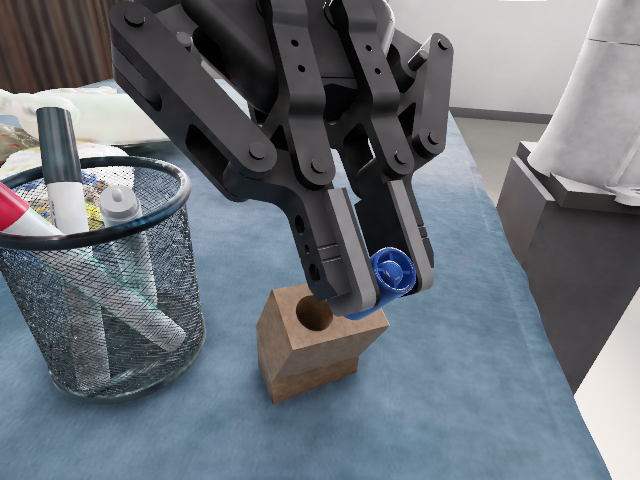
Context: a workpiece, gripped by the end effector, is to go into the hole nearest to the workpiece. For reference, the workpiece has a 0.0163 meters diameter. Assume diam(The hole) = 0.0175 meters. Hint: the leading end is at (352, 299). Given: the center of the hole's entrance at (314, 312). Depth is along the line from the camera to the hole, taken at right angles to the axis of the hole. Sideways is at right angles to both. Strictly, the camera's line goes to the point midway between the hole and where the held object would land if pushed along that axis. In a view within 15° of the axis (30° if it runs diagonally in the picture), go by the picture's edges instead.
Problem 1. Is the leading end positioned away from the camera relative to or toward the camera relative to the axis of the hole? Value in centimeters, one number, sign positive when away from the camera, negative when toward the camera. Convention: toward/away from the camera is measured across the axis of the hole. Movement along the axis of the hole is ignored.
-0.6
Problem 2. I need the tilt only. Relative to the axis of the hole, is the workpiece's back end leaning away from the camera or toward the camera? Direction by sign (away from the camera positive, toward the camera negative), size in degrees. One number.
-7
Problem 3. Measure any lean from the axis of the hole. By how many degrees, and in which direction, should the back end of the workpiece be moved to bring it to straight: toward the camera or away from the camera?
7°, away from the camera
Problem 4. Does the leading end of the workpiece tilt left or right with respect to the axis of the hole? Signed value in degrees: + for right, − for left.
-9
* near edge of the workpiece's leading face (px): (340, 314)
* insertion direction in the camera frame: [-0.30, 0.59, 0.75]
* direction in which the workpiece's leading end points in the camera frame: [-0.37, 0.42, 0.83]
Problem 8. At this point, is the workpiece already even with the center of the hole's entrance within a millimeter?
no
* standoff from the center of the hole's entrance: 3.2 cm
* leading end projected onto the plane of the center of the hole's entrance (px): (325, 334)
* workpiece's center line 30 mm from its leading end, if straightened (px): (387, 253)
